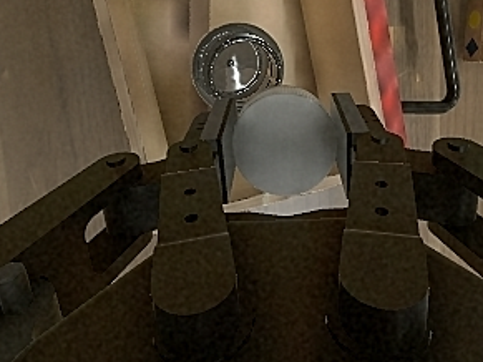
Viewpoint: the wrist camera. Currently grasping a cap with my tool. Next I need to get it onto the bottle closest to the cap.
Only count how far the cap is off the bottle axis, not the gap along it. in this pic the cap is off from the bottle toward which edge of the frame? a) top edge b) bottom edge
b
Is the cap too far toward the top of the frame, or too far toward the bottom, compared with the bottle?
Too far toward the bottom
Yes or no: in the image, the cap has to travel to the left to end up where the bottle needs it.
Yes
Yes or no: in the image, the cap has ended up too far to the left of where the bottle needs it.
No
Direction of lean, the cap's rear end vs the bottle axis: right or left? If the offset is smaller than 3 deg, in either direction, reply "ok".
left
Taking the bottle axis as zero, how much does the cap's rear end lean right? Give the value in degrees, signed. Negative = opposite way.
-11.5
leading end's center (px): [283, 132]
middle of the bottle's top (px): [245, 74]
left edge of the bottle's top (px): [207, 75]
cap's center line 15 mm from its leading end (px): [284, 142]
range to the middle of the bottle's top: 18.4 cm
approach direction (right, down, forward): [-0.16, -0.10, 0.98]
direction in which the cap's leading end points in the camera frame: [0.04, -0.12, 0.99]
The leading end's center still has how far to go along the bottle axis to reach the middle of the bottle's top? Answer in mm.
Unclear when looking along the axis: probably 18 to 37 mm. A side view would settle it.
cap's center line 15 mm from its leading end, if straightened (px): [292, 141]
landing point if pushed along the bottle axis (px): [271, 119]
